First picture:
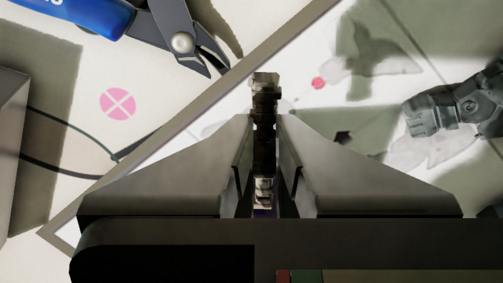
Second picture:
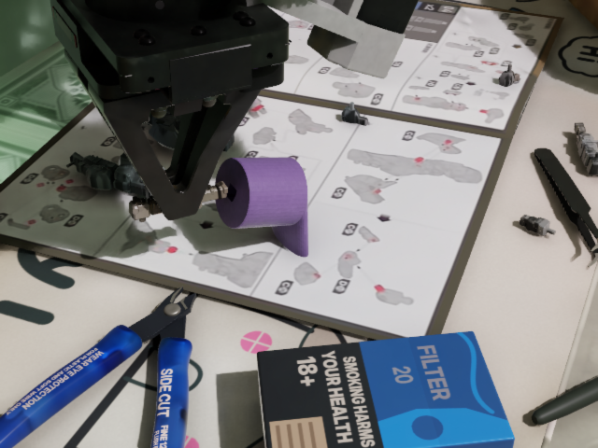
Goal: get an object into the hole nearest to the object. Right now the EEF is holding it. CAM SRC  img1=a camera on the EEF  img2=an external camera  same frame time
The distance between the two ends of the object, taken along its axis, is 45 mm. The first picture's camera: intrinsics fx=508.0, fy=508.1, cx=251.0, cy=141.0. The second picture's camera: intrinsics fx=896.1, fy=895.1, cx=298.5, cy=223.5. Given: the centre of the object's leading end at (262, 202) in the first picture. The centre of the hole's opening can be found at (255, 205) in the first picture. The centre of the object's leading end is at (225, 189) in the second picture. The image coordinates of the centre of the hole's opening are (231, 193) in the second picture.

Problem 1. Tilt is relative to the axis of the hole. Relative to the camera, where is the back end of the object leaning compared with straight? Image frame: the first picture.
Away from the camera
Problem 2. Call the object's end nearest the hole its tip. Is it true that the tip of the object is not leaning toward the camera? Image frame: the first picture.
No
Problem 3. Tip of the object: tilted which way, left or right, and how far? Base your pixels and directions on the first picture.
5° to the left
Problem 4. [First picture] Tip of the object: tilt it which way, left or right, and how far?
5° to the right
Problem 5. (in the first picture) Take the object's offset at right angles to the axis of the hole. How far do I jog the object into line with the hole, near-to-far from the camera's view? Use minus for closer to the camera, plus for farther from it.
+0.7 mm
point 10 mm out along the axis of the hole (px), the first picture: (253, 187)
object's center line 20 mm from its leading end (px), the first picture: (263, 152)
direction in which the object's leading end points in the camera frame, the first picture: [0.01, 0.81, 0.59]
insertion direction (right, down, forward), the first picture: [0.07, 0.65, 0.76]
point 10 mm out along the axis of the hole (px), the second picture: (212, 194)
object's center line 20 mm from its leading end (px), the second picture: (184, 198)
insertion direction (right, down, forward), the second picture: [0.83, -0.05, 0.56]
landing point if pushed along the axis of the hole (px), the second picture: (229, 189)
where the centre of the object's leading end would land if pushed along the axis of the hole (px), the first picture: (262, 206)
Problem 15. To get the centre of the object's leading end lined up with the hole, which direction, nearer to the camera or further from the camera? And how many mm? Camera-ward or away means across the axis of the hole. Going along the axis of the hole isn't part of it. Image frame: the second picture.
1.9 mm nearer
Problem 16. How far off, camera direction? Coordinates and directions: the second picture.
1.9 mm too far from the camera.
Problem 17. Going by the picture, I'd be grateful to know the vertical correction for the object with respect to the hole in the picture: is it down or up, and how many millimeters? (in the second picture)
Down, 1.6 mm
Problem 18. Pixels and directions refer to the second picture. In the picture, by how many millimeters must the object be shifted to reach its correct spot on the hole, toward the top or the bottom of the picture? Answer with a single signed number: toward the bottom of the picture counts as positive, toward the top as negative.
+1.6 mm
